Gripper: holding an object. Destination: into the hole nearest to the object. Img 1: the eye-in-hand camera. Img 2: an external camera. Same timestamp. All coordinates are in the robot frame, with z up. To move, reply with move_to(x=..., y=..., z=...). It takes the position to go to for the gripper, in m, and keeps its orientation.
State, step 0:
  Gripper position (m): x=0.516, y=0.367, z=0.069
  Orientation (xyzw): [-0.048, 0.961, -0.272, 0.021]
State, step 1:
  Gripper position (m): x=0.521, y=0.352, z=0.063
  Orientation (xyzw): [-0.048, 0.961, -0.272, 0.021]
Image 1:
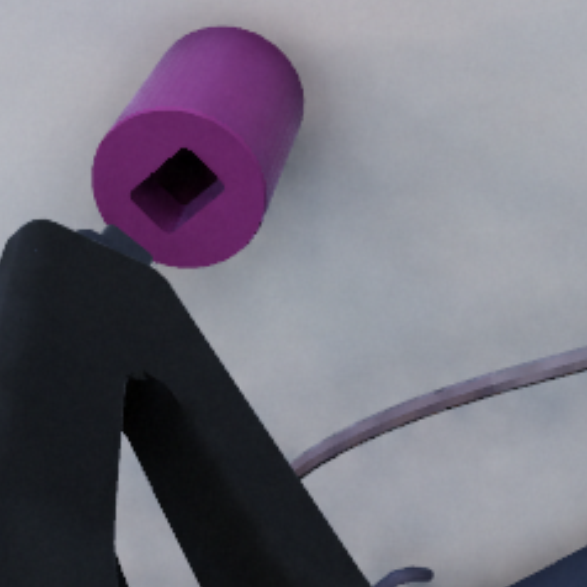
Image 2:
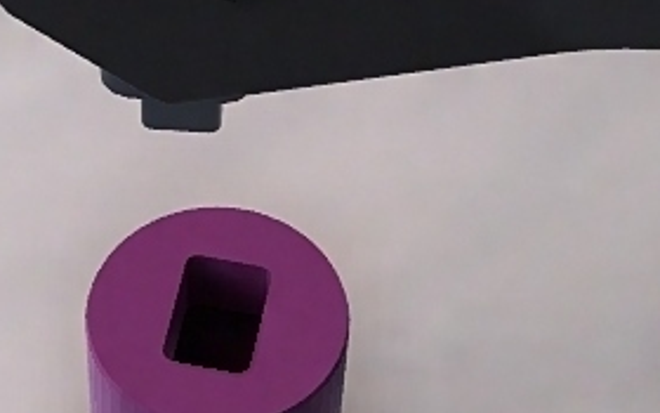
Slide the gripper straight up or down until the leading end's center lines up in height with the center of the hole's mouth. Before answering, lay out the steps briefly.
Now at x=0.521, y=0.352, z=0.063
Move by x=0.000, y=0.000, z=-0.024
x: 0.521 + 0.000 = 0.521
y: 0.352 + 0.000 = 0.352
z: 0.063 - 0.024 = 0.039
Answer: move_to(x=0.521, y=0.352, z=0.039)
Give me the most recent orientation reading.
[-0.048, 0.961, -0.272, 0.021]
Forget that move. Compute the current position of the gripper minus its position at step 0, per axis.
x=0.005, y=-0.015, z=-0.006
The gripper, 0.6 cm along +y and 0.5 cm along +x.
move_to(x=0.526, y=0.358, z=0.063)
